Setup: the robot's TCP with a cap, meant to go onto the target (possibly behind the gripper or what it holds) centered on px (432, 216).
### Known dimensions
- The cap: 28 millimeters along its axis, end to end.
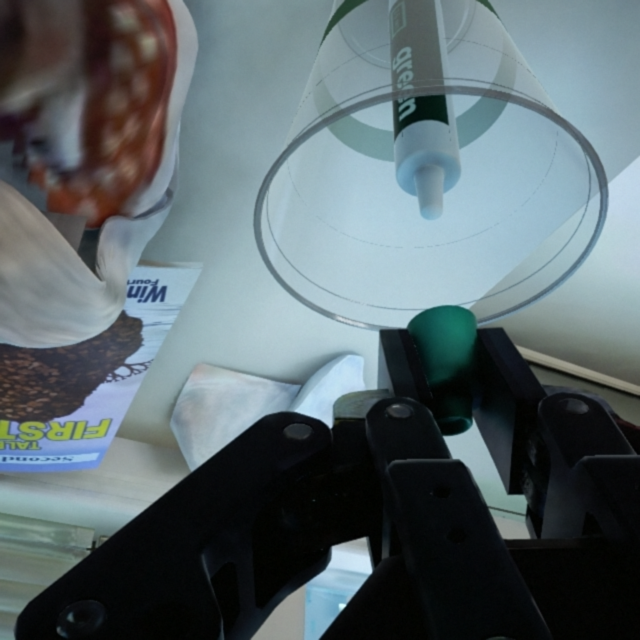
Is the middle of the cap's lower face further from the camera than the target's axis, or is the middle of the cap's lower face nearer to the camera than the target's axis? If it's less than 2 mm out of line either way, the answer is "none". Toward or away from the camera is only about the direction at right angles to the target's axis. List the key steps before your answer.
Leading end at (440, 324), target at (432, 216)
Gap along the axis ≈ 29.8 mm
Pushed straight on, it lands at (431, 234)
Its miss has a component of 18.4 px further from the camera
Scale that way ≈ 2.61 px/mm
Offset = 18.4 / 2.61 = 7.0 mm
=> further
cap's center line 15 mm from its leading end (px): (445, 377)
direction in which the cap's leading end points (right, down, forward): [0.02, -0.81, 0.58]
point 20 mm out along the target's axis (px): (438, 275)
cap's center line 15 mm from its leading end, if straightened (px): (445, 377)
